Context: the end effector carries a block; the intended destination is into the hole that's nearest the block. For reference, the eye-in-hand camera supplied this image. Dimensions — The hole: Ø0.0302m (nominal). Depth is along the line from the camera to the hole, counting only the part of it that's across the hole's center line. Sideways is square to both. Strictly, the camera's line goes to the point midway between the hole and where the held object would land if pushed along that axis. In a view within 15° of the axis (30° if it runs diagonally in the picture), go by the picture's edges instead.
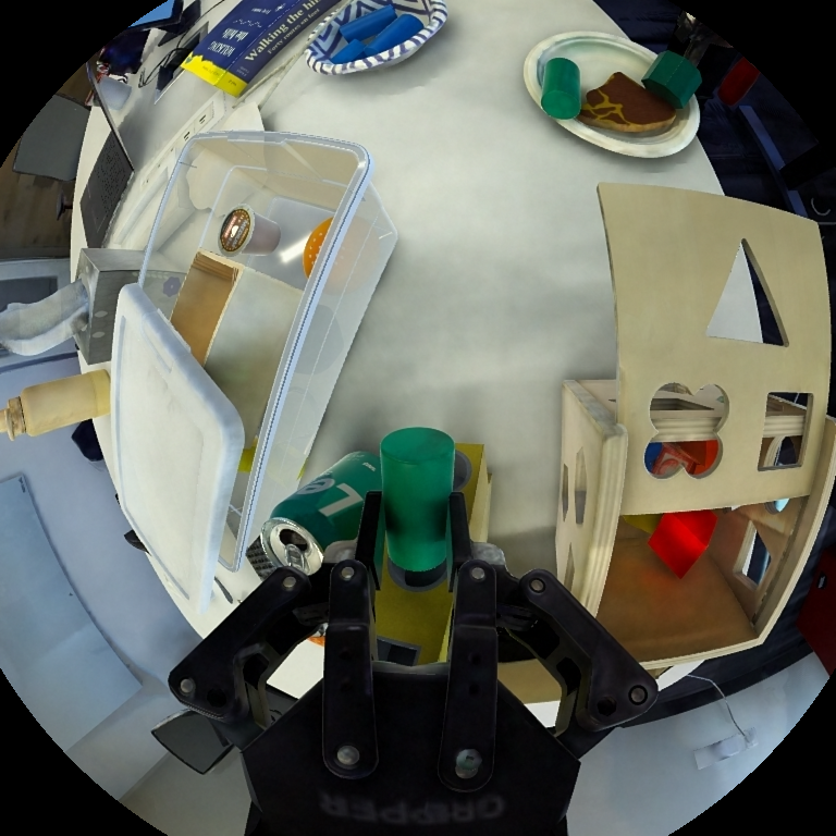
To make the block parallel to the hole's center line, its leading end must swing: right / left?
right
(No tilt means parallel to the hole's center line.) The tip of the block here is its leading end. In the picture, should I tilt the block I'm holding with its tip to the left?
No
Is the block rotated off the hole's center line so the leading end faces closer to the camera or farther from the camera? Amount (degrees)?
closer, 14.0 degrees
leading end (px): x=418, y=549
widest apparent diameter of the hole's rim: 58 px
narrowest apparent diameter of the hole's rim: 52 px
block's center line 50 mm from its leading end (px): x=416, y=463
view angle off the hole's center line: 23.3 degrees
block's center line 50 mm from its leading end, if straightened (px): x=387, y=500
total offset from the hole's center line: 2.3 mm
